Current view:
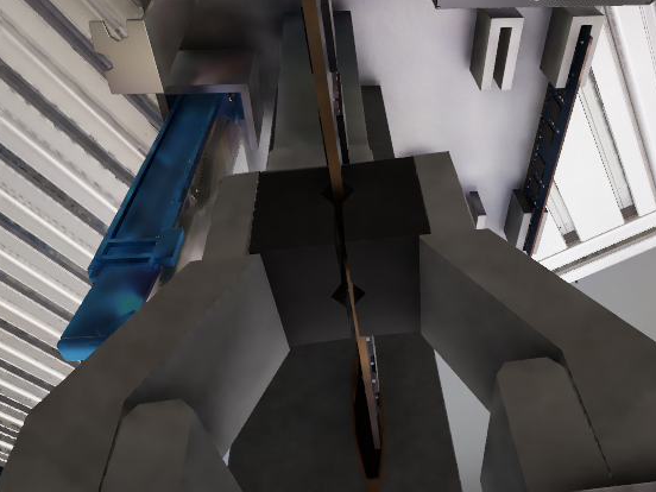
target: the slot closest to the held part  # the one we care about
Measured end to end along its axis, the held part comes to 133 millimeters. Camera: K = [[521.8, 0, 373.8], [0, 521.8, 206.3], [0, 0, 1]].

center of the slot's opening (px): (367, 407)
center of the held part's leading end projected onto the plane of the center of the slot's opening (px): (372, 395)
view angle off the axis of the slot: 29 deg
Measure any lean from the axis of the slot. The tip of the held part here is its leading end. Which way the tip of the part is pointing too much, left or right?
It points too much to the right.
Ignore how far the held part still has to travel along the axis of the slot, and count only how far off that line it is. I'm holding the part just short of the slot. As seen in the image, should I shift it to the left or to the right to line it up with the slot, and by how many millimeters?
To the left, 1 mm
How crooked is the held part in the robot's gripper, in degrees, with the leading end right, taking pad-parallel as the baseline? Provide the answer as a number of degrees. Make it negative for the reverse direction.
0
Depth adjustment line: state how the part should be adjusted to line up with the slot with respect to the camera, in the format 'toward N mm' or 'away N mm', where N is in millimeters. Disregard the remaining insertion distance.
toward 3 mm
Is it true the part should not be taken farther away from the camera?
Yes
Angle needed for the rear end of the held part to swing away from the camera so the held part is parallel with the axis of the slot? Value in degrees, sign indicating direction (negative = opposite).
3
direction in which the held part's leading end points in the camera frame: [0.07, 0.74, 0.67]
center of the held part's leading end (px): (372, 386)
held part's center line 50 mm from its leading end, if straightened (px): (374, 235)
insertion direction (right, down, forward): [-0.01, 0.77, 0.64]
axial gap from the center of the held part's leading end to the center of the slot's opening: 4 mm
